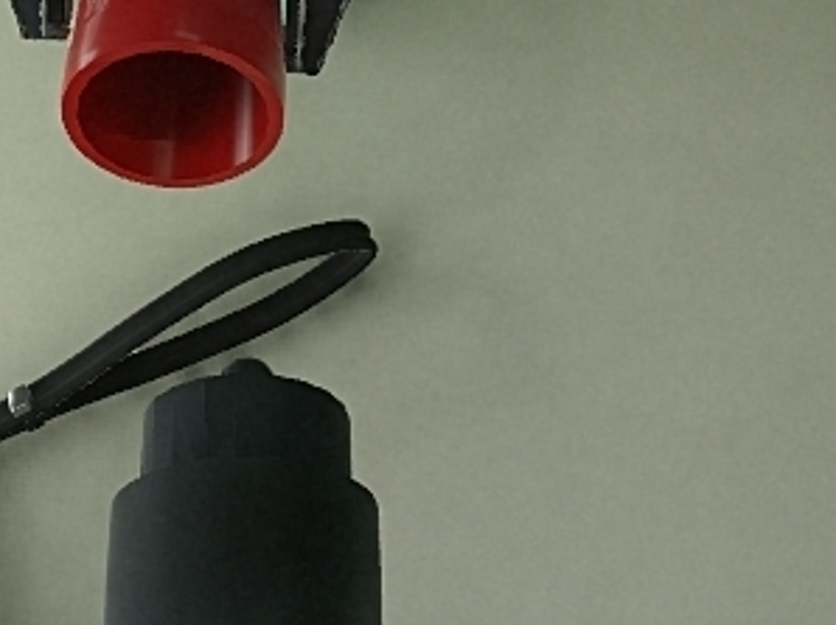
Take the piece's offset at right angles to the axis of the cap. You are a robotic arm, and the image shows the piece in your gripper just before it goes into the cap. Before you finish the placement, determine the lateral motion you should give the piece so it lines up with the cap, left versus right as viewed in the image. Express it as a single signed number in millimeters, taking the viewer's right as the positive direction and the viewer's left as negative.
-6.9 mm
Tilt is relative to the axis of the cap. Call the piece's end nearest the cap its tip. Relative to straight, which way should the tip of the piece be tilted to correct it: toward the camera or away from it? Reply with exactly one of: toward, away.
away
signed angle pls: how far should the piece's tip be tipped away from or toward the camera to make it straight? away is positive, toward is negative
+5°
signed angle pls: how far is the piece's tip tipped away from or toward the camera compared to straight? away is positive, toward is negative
-5°
